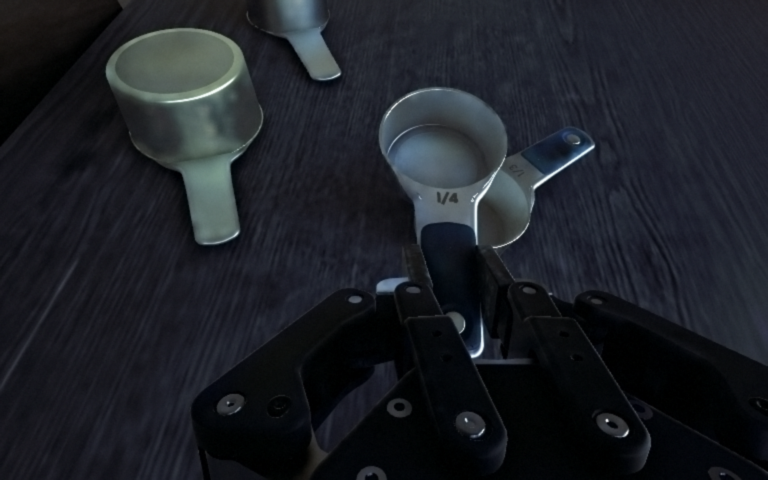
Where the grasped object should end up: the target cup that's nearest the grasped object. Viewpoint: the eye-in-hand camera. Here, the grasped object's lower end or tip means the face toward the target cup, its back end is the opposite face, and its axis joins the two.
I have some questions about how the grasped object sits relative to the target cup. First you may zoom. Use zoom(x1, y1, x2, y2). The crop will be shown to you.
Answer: zoom(240, 0, 610, 370)
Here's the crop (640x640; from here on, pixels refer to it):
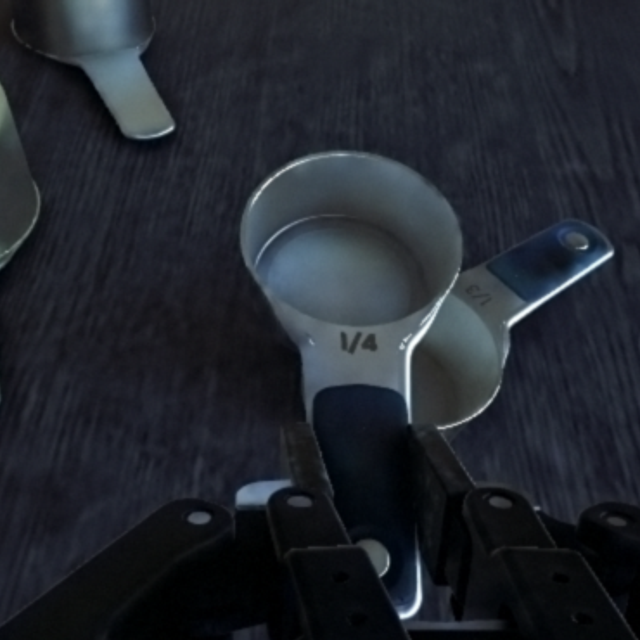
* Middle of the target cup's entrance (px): (402, 343)
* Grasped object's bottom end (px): (338, 287)
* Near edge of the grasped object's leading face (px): (310, 361)
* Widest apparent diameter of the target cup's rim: 197 px
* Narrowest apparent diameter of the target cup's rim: 144 px
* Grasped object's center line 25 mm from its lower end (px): (351, 234)
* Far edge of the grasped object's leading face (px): (364, 220)
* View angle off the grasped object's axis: 35.3°
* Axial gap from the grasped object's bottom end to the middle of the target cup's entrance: 18.4 mm
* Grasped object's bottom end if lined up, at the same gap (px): (419, 305)
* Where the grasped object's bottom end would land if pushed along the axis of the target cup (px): (327, 327)
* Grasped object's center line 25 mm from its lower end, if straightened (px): (356, 223)
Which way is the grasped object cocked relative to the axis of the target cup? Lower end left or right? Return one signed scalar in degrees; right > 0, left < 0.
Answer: 0.1
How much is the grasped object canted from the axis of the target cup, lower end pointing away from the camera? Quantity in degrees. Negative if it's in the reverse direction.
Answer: 10.4
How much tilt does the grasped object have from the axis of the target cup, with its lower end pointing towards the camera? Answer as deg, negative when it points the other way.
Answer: -10.4
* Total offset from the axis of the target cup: 24.9 mm
